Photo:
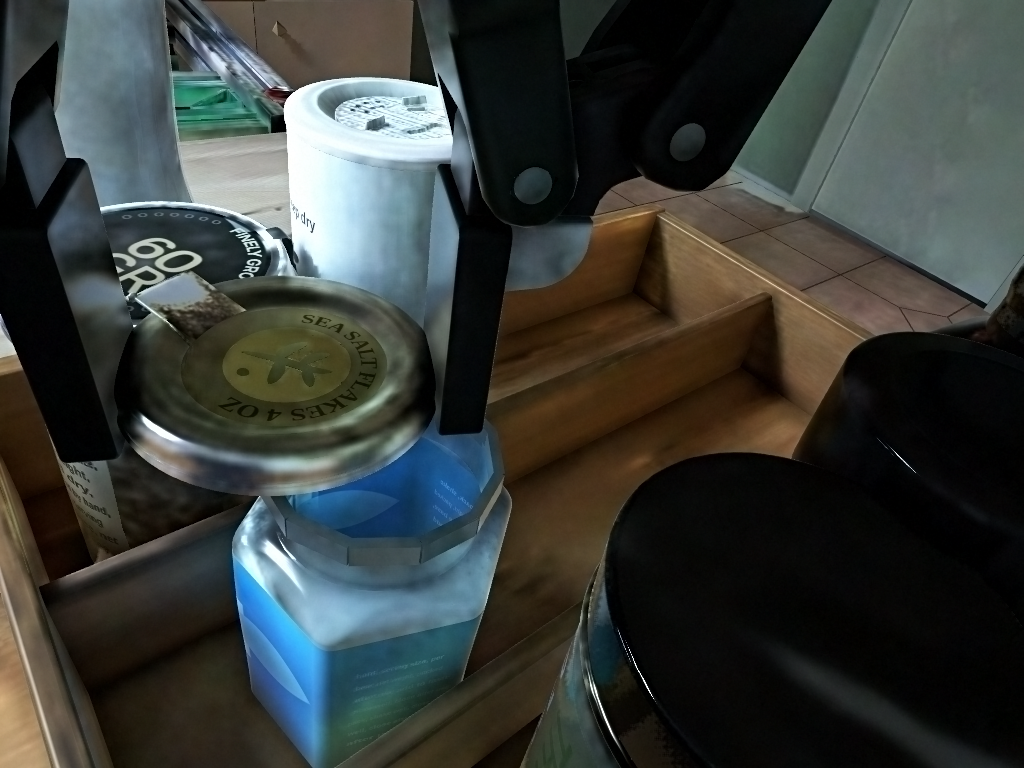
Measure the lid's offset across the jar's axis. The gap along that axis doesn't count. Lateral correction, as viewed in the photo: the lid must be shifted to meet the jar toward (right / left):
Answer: Right
